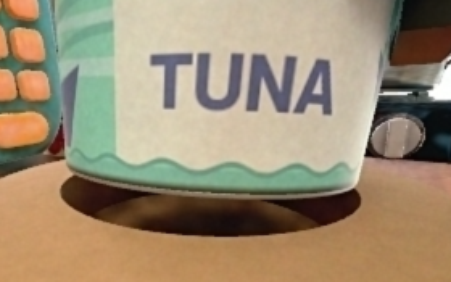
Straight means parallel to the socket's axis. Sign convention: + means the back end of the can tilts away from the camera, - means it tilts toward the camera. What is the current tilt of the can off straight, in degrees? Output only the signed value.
+3
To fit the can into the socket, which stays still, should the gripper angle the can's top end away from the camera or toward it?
Angle the top end 3 degrees toward the camera.
